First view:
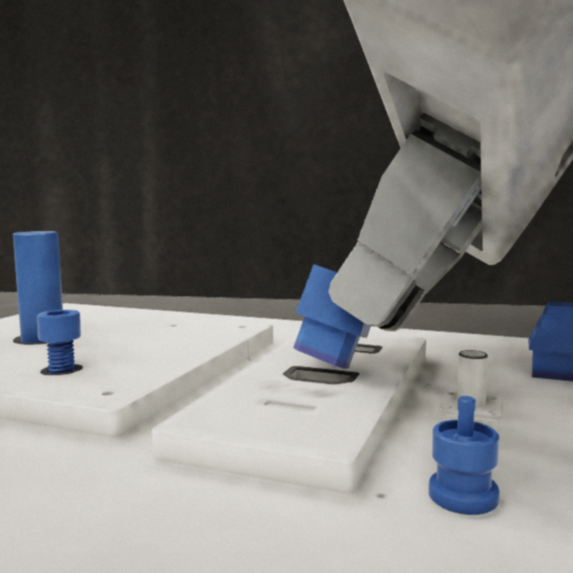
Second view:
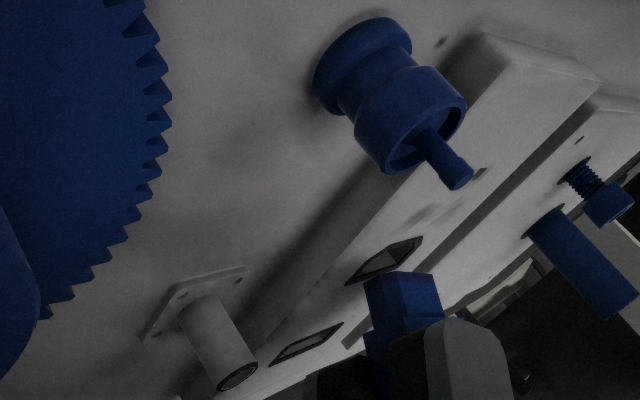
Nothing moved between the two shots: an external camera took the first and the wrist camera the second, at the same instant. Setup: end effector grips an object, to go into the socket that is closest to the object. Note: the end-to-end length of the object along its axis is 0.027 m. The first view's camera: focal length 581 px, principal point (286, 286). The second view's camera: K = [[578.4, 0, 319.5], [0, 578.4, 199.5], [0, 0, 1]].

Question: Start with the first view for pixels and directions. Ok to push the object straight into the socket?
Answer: No. Swing the object's rear end 20° left and 11° toward the camera, pivoting on its leading end. Move the object 0.5 mm toward the camera. Then push it straight in.
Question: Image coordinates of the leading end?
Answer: (319, 358)
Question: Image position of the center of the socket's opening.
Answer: (319, 375)
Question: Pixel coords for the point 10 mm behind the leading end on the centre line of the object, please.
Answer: (330, 328)
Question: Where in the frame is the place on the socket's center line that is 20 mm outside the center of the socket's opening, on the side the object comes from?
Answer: (319, 312)
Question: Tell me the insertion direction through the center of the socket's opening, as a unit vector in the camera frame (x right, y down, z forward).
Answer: [0.00, 0.99, 0.15]
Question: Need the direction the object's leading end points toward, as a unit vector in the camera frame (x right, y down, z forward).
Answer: [-0.35, 0.94, -0.01]
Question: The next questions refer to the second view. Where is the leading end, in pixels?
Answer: (401, 278)
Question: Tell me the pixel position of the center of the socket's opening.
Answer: (388, 259)
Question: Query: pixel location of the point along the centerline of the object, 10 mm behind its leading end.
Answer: (413, 321)
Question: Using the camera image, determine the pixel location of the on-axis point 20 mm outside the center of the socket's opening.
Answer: (443, 331)
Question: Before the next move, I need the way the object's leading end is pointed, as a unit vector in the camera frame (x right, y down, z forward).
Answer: [-0.20, -0.89, 0.42]
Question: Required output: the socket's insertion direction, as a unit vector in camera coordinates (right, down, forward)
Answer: [-0.55, -0.74, 0.38]
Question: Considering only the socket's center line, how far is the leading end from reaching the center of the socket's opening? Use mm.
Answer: 5.3 mm
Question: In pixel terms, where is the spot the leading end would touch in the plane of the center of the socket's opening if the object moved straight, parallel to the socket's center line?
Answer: (387, 260)
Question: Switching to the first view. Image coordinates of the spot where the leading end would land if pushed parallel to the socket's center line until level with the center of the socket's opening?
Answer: (319, 374)
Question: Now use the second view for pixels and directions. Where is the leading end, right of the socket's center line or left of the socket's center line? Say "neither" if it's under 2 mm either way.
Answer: neither
